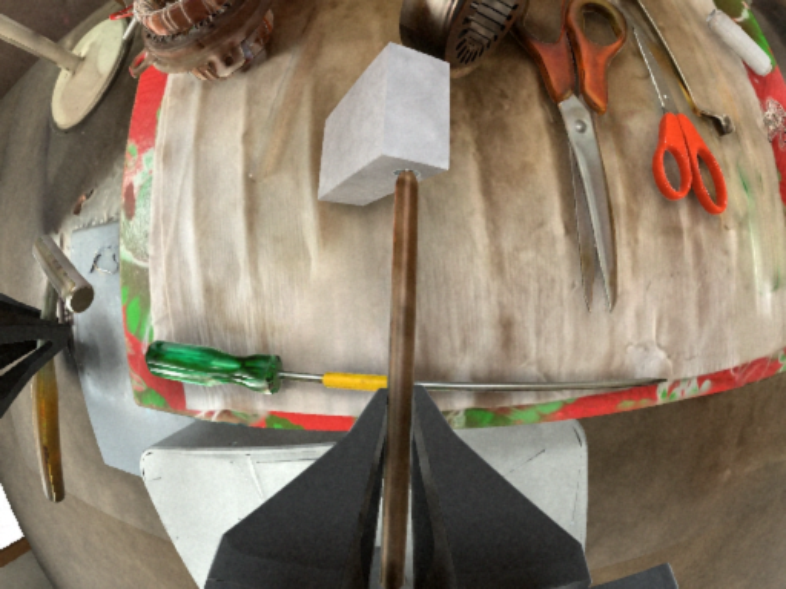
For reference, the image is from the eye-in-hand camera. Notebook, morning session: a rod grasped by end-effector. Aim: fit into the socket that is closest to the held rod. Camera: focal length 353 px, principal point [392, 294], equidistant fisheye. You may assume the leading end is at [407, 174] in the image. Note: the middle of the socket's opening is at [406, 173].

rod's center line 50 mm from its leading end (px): [403, 302]
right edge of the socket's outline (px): [419, 174]
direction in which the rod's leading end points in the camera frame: [0.04, -0.98, 0.22]
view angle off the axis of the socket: 73°
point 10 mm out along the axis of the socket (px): [405, 196]
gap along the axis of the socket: 3 mm
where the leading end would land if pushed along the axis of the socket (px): [407, 167]
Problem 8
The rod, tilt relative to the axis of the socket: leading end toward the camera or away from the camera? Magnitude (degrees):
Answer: away, 15°
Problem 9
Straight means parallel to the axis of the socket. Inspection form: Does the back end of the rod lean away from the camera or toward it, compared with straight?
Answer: The back end leans 15° toward the camera.
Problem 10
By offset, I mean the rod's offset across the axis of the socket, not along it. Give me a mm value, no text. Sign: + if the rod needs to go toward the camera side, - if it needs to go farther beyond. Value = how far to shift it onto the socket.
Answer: -8
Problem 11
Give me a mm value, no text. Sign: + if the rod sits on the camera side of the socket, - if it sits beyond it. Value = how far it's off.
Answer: 8
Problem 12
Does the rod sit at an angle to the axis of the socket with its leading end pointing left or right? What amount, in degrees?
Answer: left, 1°
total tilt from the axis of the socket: 15°
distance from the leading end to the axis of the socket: 8 mm
